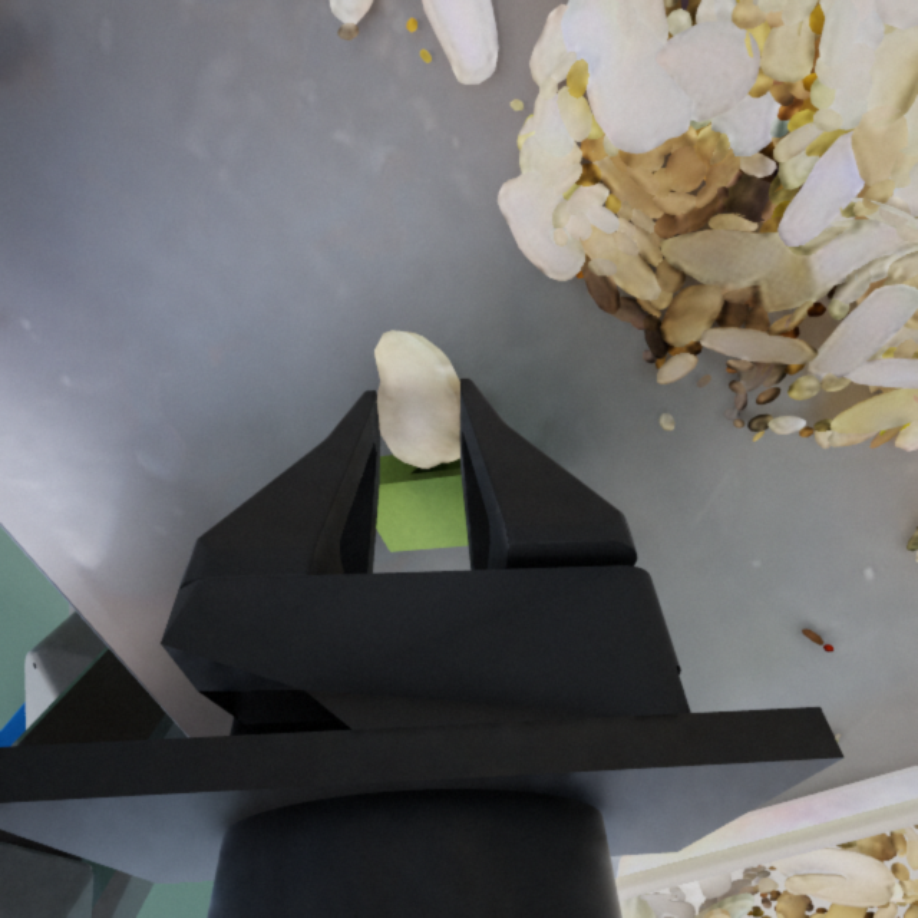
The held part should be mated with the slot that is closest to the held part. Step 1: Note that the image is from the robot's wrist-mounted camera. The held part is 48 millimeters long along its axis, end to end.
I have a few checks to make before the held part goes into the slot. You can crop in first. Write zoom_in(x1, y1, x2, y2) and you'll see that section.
zoom_in(260, 340, 530, 610)
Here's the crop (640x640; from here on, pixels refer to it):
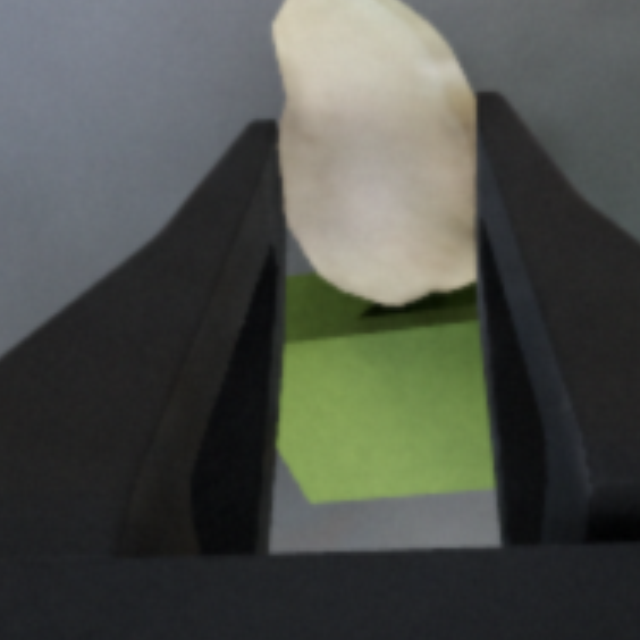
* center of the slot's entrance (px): (454, 298)
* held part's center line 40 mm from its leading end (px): (354, 40)
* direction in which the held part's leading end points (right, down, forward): [0.10, 0.70, 0.70]
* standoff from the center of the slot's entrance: 2 mm
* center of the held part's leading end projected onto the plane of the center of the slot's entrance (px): (410, 312)
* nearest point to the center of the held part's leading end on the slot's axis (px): (449, 287)
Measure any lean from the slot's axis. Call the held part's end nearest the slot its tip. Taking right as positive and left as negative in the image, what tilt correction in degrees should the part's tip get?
10°
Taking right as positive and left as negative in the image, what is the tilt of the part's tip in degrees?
-10°
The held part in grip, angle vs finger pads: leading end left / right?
right
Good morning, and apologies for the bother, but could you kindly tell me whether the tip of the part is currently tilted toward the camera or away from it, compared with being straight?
Away
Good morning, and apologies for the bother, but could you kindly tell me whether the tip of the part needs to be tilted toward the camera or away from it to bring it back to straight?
Toward
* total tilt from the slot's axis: 11°
